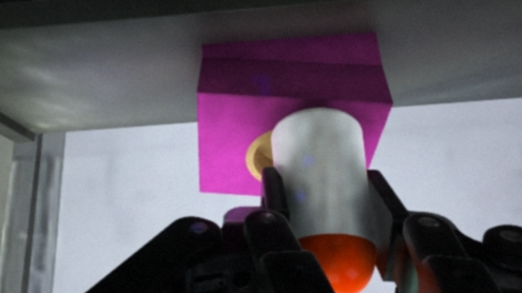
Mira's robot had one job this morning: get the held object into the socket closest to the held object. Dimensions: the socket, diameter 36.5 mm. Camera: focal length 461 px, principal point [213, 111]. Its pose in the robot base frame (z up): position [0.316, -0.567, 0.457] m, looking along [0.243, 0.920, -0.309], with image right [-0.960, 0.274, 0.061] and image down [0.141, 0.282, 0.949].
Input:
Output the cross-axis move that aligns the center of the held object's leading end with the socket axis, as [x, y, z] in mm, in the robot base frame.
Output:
[10.6, 20.7, 11.5]
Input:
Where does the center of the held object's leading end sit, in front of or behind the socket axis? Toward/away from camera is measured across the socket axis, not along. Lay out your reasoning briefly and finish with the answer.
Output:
Leading end at [315, 131], socket at [295, 160]
Gap along the axis ≈ 6.6 mm
Pushed straight in, it lands at [313, 118]
Its miss has a component of 40.3 px toward the viewer
Scale that way ≈ 1.64 px/mm
Offset = 40.3 / 1.64 = 24.6 mm
Final answer: in front
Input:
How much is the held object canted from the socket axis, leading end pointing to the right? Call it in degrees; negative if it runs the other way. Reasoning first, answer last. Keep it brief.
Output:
Leading end at [315, 131]
50 mm back along its center line: [329, 261]
If it were straight, that would be at [328, 250]
The difference has a component of 1.0 px to the right
At about 3.32 px/mm, that's 1.0 / 3.32 = 0.3 mm
Its rear end leans asin(0.3 / 50) = 0° that way
Final answer: 0
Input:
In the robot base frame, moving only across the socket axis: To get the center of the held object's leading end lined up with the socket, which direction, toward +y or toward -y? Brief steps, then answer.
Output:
Move to the right ≈ -8.6 mm, along [-1.00, 0.07, 0.04]
Move away from the viewer ≈ 24.5 mm, along [0.08, 0.87, 0.48]
y: -8.6 × 0.07 + 24.5 × 0.87 = 20.7 mm
Final answer: +y
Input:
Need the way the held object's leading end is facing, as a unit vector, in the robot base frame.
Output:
[-0.01, 0.33, -0.94]
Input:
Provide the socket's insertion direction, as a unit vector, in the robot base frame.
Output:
[0.00, 0.48, -0.88]
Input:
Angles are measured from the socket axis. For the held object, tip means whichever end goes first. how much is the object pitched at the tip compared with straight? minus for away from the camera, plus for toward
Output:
+9°
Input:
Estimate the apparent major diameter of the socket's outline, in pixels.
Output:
86 px
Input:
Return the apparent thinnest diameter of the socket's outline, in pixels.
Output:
55 px
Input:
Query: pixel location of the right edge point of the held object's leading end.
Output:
[359, 127]
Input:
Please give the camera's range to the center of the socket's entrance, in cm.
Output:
20.3 cm
